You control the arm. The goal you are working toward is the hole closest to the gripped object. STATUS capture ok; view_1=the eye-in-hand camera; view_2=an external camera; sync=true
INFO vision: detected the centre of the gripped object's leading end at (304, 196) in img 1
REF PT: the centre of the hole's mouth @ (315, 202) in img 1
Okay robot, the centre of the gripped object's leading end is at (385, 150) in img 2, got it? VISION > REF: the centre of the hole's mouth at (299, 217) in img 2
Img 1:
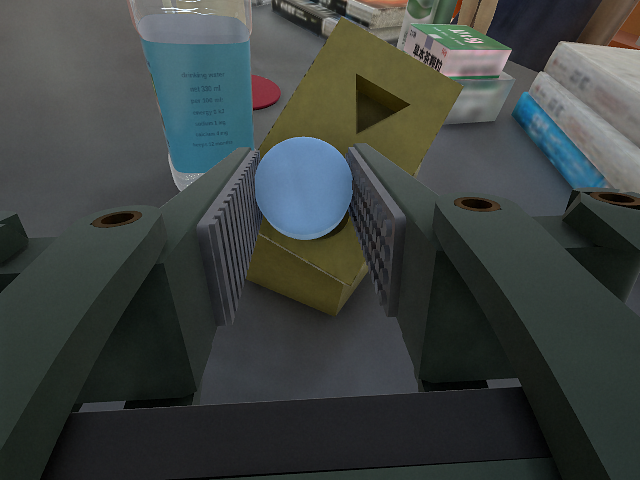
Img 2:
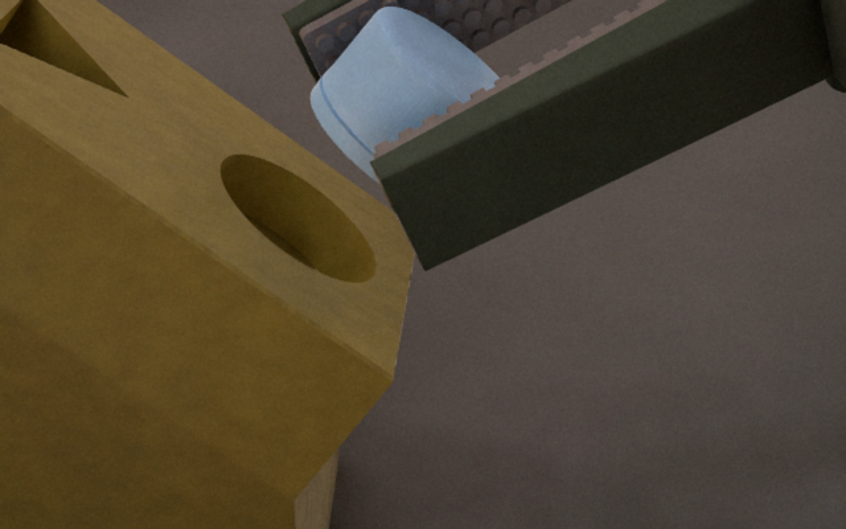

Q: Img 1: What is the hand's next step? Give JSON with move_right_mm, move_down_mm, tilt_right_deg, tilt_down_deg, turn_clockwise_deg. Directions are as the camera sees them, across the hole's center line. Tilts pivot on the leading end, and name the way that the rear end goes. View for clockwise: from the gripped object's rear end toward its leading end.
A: {"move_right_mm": 4.5, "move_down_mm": -2.2, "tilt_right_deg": 1, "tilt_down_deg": -1, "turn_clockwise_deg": 0}
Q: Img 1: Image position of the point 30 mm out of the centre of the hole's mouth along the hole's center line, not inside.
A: (318, 183)
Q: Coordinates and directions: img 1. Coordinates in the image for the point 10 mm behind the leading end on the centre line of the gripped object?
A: (304, 190)
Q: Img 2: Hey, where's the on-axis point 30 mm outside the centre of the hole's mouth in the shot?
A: (403, 83)
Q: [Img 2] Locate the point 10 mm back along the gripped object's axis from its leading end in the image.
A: (422, 106)
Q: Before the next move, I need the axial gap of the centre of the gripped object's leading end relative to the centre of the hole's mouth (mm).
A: 20
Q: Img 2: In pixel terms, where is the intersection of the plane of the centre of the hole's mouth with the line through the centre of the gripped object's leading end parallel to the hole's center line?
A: (317, 237)
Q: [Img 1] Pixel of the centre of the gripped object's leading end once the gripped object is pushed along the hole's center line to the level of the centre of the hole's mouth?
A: (305, 207)
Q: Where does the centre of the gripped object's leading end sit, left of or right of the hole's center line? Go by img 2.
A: Right
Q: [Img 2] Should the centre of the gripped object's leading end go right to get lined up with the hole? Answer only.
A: No
